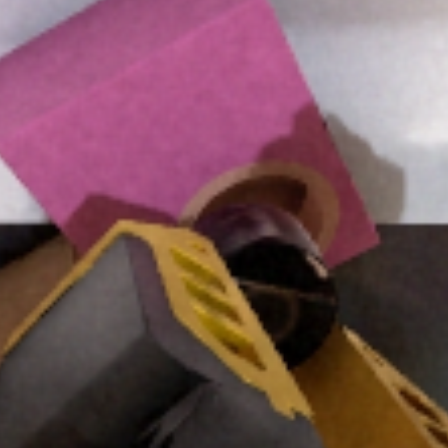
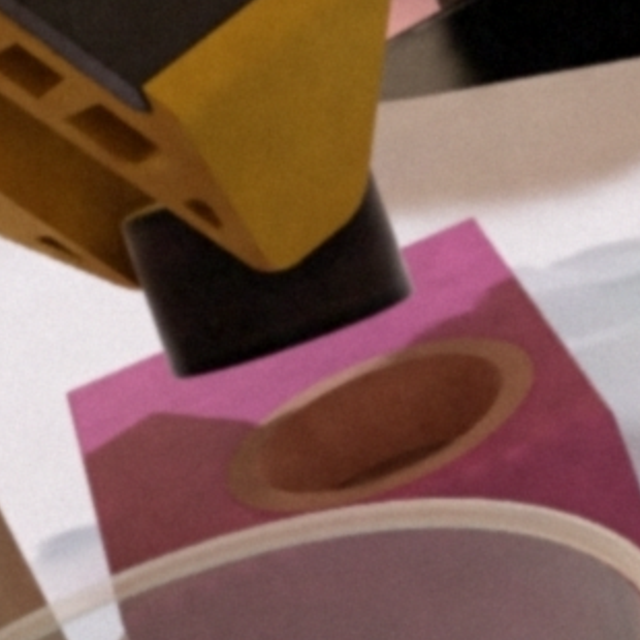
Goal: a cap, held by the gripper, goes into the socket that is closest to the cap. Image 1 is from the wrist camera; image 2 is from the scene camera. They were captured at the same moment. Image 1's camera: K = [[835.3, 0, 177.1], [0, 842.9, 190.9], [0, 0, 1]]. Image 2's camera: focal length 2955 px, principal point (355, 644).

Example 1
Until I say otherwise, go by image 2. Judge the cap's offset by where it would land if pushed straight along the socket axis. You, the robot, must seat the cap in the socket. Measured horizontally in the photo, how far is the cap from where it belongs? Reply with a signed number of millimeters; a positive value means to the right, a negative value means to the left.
-5 mm
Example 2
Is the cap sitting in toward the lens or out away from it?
out
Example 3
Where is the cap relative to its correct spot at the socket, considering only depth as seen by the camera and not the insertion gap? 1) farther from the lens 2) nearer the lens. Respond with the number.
1
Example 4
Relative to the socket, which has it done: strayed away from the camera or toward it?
away
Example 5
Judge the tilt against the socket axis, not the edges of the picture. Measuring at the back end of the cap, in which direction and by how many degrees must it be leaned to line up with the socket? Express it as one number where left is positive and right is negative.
+3°
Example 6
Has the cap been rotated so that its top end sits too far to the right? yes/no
yes
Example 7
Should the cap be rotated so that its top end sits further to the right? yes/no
no
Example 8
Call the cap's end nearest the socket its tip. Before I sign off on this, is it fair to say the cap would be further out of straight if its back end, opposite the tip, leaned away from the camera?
Yes
